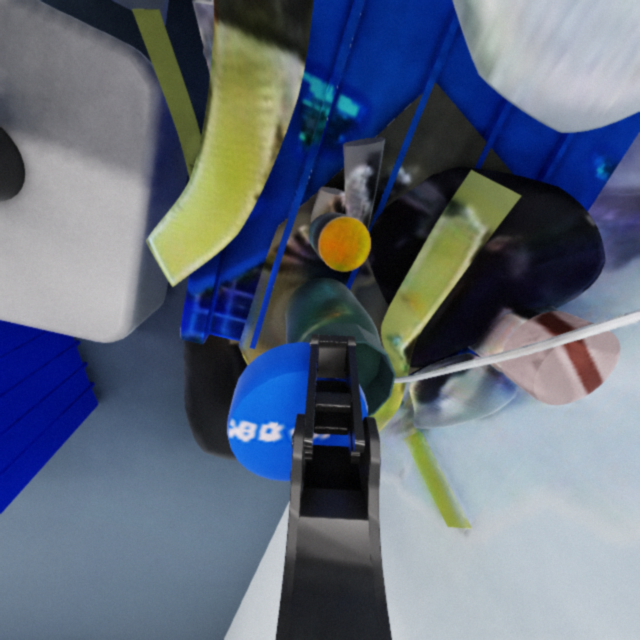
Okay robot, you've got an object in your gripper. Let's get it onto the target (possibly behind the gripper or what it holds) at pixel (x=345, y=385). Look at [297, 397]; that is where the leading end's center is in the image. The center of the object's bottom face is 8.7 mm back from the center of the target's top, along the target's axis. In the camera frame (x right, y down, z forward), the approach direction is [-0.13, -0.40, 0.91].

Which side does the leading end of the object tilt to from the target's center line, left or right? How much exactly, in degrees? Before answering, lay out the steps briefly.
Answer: Leading end at [297, 397]
10 mm back along its center line: [299, 408]
If it were straight, that would be at [298, 408]
The difference has a component of 0.9 px right
At about 1.78 px/mm, that's 0.9 / 1.78 = 0.5 mm
Its tail end leans asin(0.5 / 10) = 3° that way, so its leading end points left
So: Left, 3°

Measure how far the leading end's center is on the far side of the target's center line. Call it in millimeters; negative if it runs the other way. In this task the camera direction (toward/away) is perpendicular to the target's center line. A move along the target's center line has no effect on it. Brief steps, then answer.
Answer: Leading end at [297, 397], target at [345, 385]
Gap along the axis ≈ 8.7 mm
Pushed straight on, it lands at [296, 388]
Its miss has a component of 8.9 px toward the camera
Scale that way ≈ 1.27 px/mm
Offset = 8.9 / 1.27 = 7.0 mm
So: -7.0

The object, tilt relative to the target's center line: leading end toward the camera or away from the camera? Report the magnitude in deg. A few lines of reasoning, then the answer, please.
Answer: Leading end at [297, 397]
10 mm back along its center line: [299, 408]
If it were straight, that would be at [298, 408]
The difference has a component of 0.2 px toward the camera
At about 1.39 px/mm, that's 0.2 / 1.39 = 0.1 mm
Its tail end leans asin(0.1 / 10) = 1° that way, so its leading end points away from the camera
So: Away, 1°

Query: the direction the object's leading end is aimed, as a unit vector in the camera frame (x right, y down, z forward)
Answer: [-0.18, -0.37, 0.91]

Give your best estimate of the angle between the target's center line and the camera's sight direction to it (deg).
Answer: 39°
